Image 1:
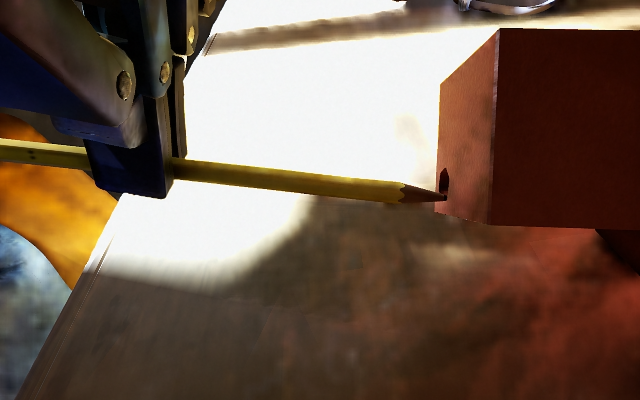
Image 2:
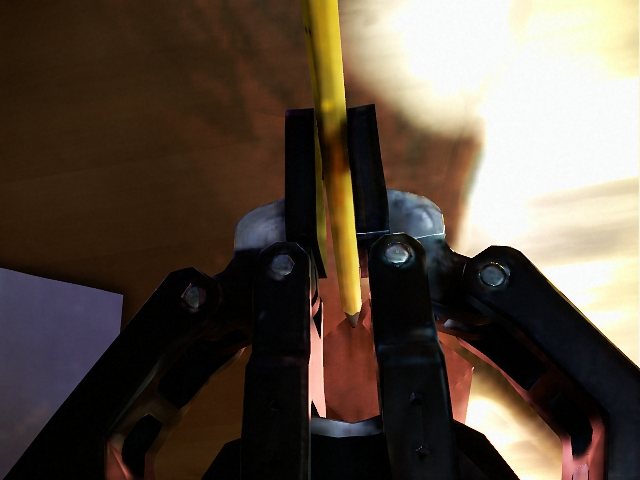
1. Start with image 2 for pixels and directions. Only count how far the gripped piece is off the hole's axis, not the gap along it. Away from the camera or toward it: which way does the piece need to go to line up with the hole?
away

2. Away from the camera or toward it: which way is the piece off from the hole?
toward

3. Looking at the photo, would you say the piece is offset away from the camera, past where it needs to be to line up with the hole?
No

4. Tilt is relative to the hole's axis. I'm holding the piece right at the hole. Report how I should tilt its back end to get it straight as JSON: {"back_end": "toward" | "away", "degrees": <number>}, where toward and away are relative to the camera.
{"back_end": "away", "degrees": 5}

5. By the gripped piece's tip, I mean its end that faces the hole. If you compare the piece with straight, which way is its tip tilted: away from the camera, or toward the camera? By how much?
Away from the camera, 5 degrees

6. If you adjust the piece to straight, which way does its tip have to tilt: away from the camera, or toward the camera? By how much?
Toward the camera, 5 degrees

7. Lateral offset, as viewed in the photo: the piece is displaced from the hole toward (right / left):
Left
